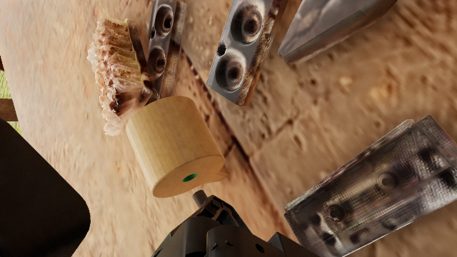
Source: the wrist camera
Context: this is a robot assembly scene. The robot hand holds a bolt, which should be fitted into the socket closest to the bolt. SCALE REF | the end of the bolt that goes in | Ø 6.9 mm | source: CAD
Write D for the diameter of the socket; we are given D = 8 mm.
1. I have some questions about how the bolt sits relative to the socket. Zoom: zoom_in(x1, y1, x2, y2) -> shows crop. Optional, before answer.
zoom_in(130, 140, 230, 240)
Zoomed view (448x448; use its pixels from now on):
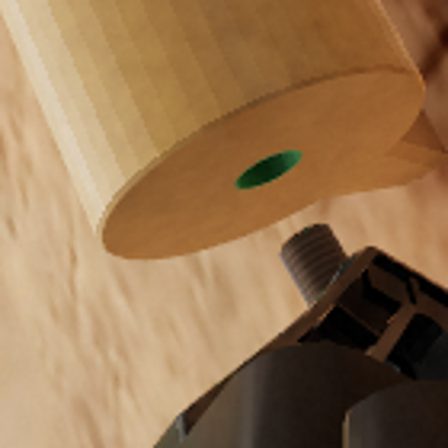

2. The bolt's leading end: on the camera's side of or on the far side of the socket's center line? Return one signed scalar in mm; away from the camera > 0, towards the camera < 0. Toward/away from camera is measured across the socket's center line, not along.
3.4

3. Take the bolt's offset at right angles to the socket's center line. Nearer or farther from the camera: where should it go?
nearer

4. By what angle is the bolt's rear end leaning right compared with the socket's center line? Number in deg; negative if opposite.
5

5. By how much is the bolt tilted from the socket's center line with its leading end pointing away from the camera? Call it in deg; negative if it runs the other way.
0

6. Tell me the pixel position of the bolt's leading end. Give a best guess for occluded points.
[302, 237]

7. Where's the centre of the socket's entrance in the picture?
[268, 169]

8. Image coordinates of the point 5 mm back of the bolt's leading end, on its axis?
[323, 272]

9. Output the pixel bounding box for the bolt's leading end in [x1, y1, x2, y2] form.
[276, 220, 327, 253]

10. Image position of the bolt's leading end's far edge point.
[305, 244]

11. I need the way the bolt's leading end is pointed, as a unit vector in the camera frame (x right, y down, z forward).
[-0.53, -0.76, 0.38]

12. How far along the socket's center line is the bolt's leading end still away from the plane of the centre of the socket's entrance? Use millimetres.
8.1 mm

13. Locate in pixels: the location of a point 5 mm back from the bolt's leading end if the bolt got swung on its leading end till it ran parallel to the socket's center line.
[320, 274]

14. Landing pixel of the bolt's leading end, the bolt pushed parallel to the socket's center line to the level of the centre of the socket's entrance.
[273, 177]
